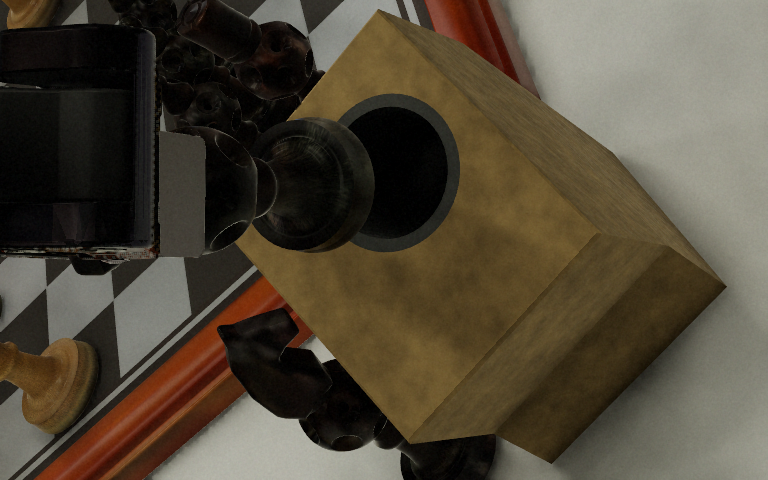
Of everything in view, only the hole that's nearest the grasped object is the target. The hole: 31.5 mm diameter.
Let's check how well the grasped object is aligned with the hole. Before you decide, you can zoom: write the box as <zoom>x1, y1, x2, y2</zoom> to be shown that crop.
<zoom>120, 80, 470, 430</zoom>
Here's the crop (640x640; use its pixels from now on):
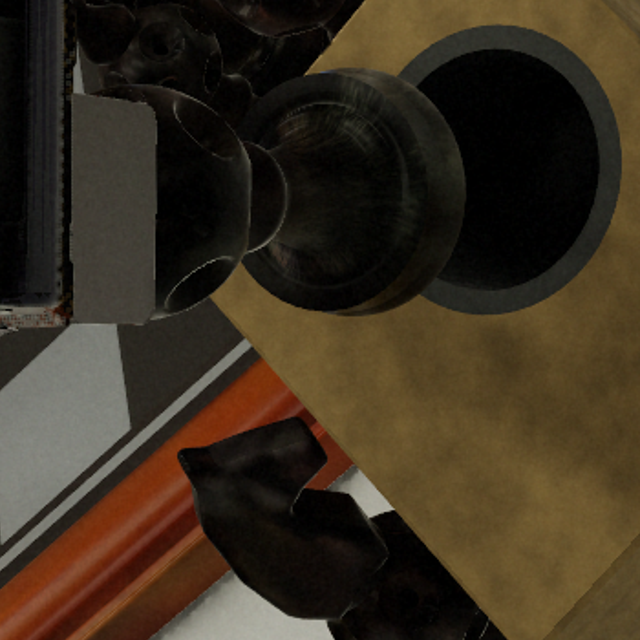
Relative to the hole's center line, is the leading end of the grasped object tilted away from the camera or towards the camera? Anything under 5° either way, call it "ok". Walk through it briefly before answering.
Leading end at (359, 192)
30 mm back along its center line: (228, 193)
If it were straight, that would be at (227, 168)
The difference has a component of 5.4 px towards the camera
At about 7.53 px/mm, that's 5.4 / 7.53 = 0.7 mm
Its tail end leans asin(0.7 / 30) = 1° that way, so its leading end points away from the camera
=> ok
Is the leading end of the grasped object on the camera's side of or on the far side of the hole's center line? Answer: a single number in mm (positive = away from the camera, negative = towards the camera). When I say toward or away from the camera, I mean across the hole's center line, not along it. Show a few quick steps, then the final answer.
Leading end at (359, 192), hole at (489, 169)
Gap along the axis ≈ 28.2 mm
Pushed straight in, it lands at (466, 211)
Its miss has a component of 13.8 px away from the camera
Scale that way ≈ 6.81 px/mm
Offset = 13.8 / 6.81 = 2.0 mm
=> 2.0
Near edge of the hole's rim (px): (596, 190)
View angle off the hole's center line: 28°
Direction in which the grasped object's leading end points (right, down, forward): [0.45, -0.03, 0.89]
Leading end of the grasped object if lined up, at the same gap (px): (382, 147)
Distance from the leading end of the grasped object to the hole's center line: 6.2 mm
